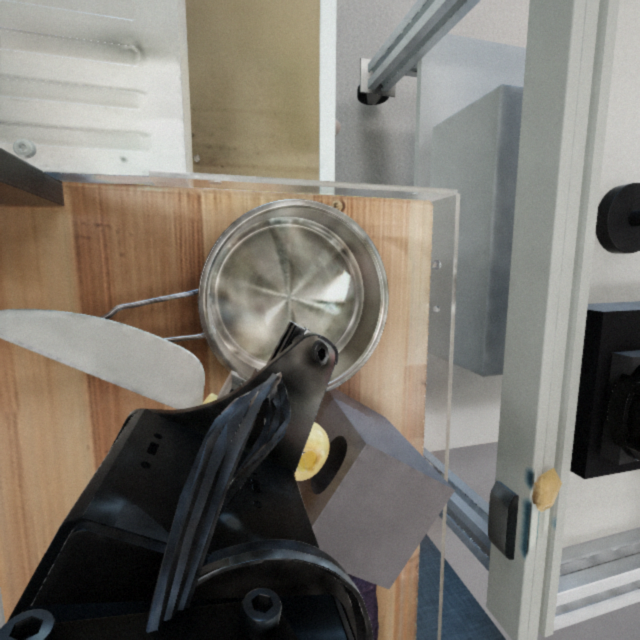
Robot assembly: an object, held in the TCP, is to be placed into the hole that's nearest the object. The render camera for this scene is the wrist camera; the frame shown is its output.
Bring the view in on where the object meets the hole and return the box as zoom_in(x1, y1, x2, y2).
zoom_in(100, 280, 380, 560)
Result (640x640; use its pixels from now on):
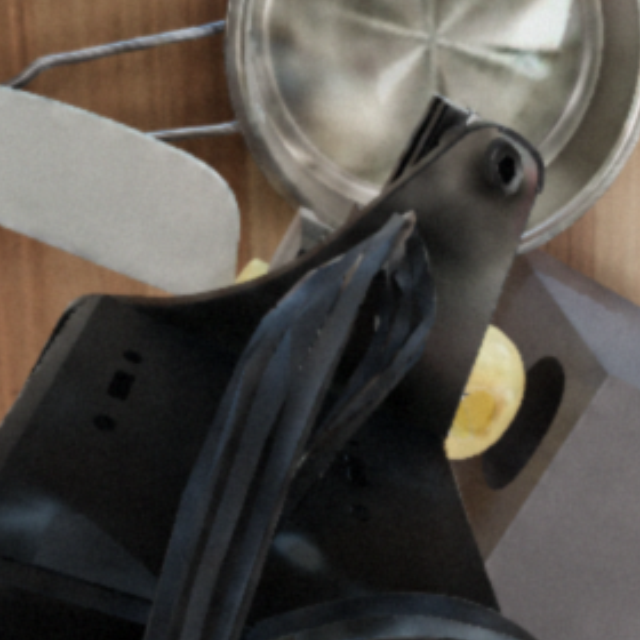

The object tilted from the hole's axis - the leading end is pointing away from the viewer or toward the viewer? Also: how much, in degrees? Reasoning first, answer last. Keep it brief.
If it were straight, the object would be seen about 61° from end-on
It's seen about 68° from end-on
Its tail end leans 68 - 61 = 7° away from the viewer, so its leading end points toward the viewer
Final answer: 7 deg toward
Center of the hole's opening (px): (522, 421)
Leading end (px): (512, 412)
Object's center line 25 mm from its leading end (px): (399, 358)
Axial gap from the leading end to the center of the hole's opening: 3.0 mm
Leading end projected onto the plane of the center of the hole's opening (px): (524, 418)
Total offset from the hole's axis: 0.7 mm
